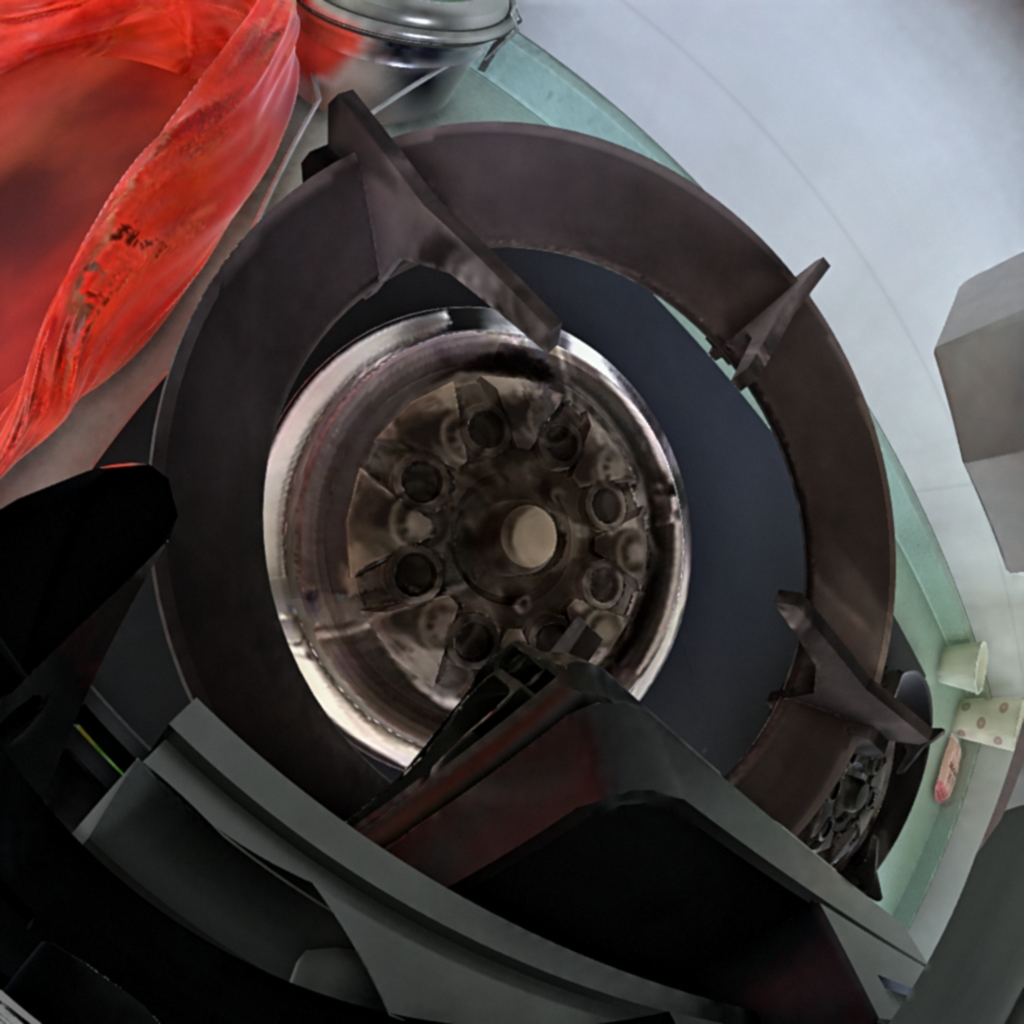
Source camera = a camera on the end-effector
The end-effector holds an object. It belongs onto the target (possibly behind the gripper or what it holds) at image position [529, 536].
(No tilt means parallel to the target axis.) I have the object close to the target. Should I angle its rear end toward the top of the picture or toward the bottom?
Bottom
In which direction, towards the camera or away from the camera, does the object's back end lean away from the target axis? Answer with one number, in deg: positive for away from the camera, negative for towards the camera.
-1
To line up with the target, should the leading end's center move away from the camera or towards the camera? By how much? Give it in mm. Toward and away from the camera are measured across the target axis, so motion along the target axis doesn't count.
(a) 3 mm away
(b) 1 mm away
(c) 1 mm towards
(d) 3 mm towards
a
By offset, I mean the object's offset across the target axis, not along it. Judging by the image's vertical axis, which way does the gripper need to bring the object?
Down
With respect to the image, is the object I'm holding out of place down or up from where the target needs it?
up
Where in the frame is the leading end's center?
[595, 518]
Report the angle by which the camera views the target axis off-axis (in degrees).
27°
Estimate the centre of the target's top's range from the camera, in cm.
21.4 cm
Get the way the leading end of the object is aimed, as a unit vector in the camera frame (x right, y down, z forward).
[-0.38, 0.24, 0.89]
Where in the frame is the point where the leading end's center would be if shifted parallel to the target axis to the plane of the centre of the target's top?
[521, 529]
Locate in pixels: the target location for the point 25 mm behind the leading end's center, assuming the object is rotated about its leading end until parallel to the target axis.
[644, 511]
